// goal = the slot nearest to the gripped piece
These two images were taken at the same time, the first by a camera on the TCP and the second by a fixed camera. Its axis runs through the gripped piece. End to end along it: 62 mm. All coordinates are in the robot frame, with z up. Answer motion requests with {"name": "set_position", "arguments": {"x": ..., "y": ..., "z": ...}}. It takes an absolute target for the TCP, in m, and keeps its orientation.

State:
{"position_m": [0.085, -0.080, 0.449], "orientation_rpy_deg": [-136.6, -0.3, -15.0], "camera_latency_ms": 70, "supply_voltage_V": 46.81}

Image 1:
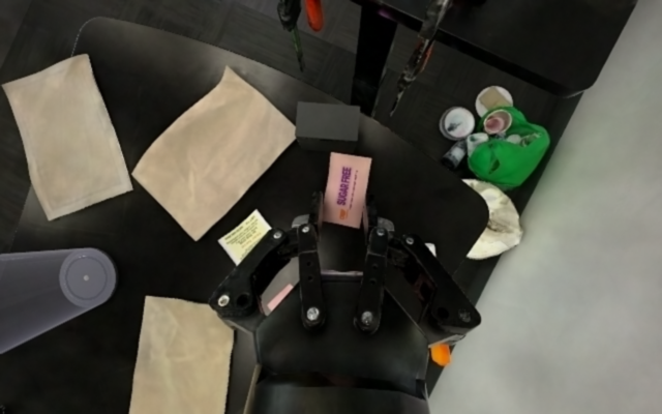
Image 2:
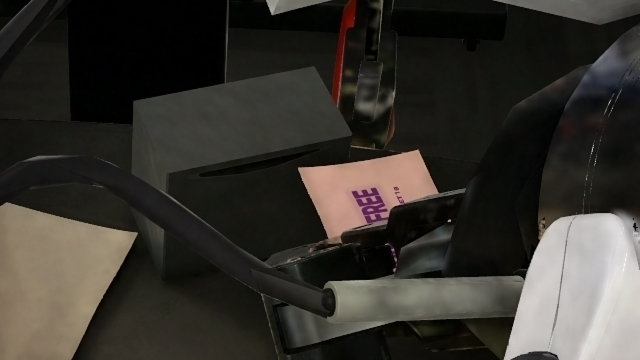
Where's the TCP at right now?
[0.085, -0.080, 0.449]
